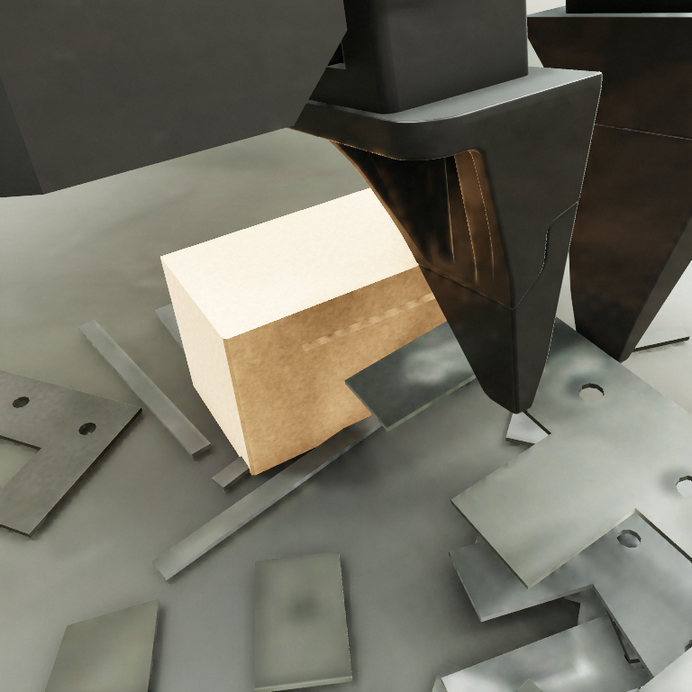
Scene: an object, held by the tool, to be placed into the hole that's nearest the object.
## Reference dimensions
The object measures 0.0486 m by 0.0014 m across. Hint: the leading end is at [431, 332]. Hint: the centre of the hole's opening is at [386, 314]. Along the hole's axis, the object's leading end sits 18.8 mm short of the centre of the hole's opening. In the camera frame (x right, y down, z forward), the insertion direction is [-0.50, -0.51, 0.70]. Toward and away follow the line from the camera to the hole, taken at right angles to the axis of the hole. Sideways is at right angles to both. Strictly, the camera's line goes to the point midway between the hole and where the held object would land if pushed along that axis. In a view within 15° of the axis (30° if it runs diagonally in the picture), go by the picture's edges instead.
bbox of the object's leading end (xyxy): [344, 283, 511, 384]
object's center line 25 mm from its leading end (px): [499, 393]
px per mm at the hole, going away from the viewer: 2.6
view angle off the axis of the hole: 47 deg
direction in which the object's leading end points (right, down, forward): [-0.51, -0.54, 0.67]
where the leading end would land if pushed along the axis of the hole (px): [387, 295]
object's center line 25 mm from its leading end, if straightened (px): [499, 390]
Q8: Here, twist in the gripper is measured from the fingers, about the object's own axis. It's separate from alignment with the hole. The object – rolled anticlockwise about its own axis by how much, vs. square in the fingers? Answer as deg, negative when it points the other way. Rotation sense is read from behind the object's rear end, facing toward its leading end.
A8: 9
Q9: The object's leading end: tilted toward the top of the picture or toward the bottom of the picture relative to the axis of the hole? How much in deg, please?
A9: 1 deg up
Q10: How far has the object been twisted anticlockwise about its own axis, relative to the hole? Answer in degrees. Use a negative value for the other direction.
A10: 9
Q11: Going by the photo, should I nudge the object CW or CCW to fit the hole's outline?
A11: Nudge it 9° CW.
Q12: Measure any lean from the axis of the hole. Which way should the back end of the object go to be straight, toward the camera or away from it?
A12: Toward the camera, by 2°.
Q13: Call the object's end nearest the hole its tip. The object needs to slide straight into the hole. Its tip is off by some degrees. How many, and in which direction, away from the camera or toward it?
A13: 2 degrees, toward the camera.
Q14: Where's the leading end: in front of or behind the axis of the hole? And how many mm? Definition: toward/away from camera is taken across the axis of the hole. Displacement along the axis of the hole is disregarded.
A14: 4 mm in front
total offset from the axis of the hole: 6 mm
